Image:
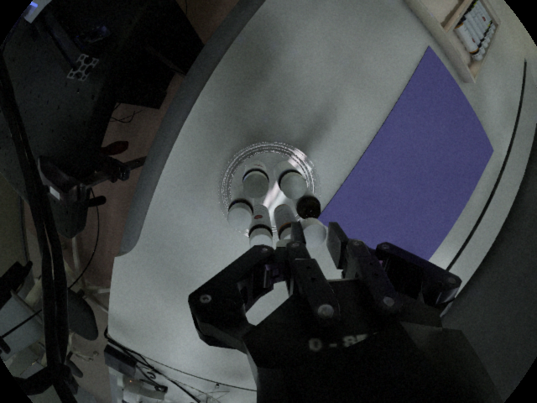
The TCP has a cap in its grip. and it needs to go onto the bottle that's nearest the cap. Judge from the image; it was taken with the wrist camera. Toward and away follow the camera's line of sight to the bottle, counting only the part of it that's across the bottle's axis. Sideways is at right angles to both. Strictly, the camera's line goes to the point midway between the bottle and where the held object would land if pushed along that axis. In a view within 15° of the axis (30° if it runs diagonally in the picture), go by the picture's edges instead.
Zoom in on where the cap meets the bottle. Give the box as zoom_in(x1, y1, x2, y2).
zoom_in(230, 180, 330, 280)
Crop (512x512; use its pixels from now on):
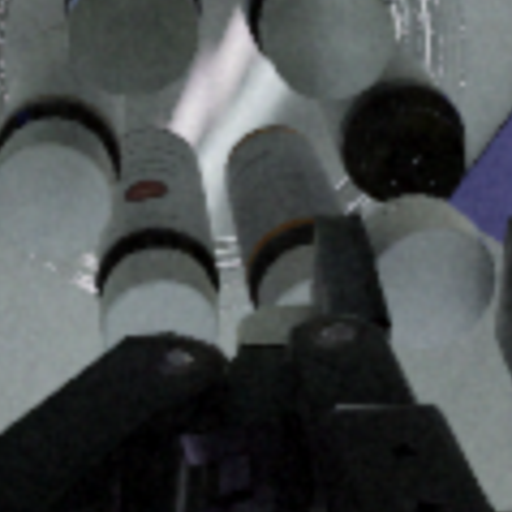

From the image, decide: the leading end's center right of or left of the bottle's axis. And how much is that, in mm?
Left, 8.7 mm

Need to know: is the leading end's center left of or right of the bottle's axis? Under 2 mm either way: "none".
Left

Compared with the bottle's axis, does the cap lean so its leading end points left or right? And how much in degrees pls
Left, 1°
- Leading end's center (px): (410, 252)
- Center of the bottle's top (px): (417, 165)
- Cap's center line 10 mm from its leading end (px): (425, 279)
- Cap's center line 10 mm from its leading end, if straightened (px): (425, 281)
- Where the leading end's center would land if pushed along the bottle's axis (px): (383, 202)
